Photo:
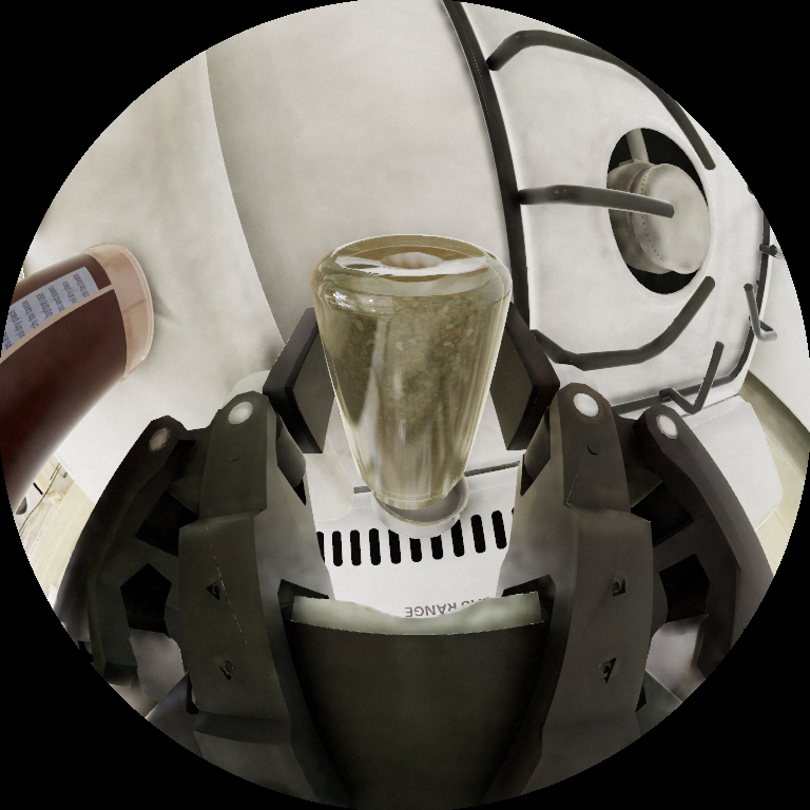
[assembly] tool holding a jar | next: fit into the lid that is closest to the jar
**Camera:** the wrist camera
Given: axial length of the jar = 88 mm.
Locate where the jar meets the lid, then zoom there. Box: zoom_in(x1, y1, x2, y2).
zoom_in(230, 180, 660, 610)
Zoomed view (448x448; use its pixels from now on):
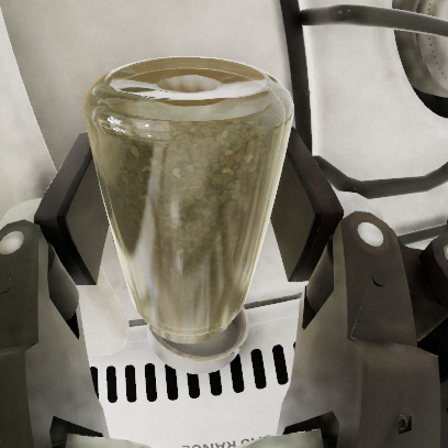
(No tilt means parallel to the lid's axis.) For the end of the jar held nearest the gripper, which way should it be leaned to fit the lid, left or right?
right
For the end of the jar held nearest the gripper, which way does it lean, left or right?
left
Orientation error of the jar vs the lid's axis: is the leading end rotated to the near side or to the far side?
far side
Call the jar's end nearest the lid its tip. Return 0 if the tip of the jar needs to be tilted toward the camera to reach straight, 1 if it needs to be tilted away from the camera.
0
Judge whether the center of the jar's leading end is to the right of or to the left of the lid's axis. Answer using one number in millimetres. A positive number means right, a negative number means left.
-6.2
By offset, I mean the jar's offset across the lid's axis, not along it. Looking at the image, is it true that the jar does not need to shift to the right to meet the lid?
No
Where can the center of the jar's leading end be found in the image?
(188, 299)
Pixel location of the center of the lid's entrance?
(199, 316)
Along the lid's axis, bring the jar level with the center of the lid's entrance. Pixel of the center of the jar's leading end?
(185, 315)
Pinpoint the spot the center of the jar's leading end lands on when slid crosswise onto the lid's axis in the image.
(203, 300)
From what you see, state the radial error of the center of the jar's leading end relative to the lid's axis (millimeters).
6.4
